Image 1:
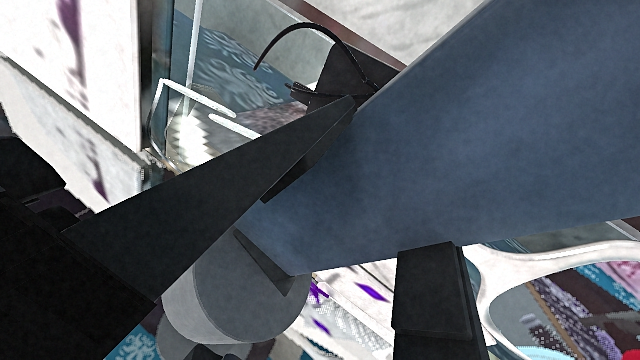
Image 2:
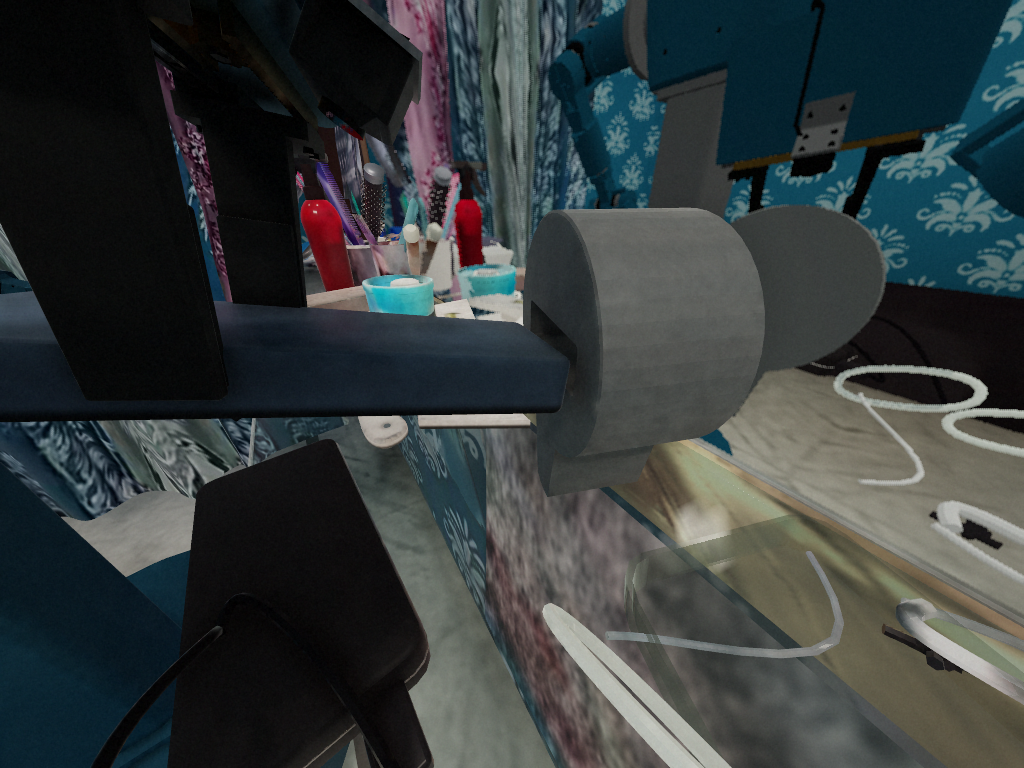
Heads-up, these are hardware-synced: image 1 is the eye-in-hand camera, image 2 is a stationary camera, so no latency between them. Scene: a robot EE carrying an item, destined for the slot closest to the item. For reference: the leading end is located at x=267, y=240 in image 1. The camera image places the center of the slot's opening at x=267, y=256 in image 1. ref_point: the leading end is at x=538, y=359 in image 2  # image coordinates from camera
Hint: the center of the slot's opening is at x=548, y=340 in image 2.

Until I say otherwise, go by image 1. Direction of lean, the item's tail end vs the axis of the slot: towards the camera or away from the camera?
Towards
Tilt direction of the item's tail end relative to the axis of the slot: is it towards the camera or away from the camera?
Towards
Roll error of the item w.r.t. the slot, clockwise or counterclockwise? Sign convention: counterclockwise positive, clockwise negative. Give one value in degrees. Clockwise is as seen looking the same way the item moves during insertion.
7
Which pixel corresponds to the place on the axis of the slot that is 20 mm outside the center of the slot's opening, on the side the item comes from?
x=283, y=249
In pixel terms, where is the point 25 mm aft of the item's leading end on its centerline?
x=284, y=232
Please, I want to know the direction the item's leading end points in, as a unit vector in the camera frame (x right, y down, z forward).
[-0.65, 0.42, 0.64]
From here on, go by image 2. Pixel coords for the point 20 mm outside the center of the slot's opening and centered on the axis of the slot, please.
x=505, y=344
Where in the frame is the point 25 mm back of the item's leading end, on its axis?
x=480, y=357
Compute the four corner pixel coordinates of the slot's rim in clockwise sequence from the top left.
x=531, y=299, x=577, y=347, x=572, y=398, x=530, y=337
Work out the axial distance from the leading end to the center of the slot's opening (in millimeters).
7.5
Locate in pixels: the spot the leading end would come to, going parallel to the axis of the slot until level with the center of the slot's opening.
x=555, y=358
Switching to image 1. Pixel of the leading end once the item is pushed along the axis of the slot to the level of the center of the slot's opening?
x=262, y=242
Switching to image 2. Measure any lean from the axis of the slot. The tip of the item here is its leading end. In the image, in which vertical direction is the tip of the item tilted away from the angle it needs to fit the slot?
Down
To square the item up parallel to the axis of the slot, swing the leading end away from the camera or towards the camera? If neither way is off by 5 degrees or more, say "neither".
Towards
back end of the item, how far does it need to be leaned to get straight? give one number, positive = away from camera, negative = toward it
+7°
